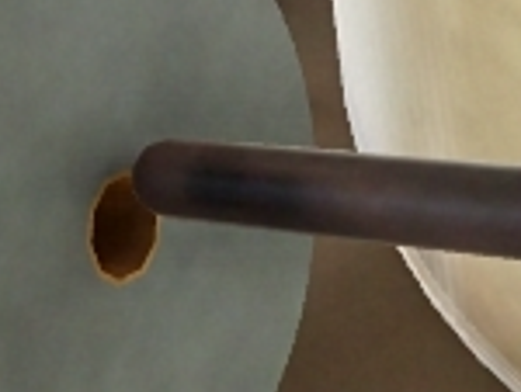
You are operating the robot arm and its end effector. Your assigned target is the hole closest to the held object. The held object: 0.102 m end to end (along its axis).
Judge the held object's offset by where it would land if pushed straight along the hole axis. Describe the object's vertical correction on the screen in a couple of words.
Move it down
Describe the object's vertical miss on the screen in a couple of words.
Too far up
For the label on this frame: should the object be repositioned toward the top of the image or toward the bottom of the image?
Bottom
